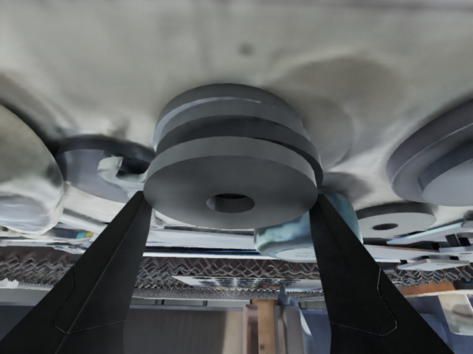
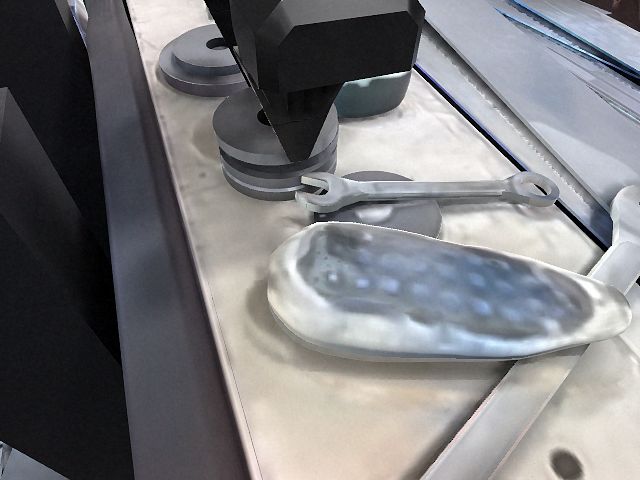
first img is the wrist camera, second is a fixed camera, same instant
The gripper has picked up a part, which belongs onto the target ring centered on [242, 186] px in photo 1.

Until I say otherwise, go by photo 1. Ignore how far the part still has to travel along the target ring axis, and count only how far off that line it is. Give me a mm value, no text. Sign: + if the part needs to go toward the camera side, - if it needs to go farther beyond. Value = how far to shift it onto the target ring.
-3
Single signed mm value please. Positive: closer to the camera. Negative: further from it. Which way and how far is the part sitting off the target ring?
3
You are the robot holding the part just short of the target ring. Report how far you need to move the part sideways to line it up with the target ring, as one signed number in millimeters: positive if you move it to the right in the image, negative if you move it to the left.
+5 mm
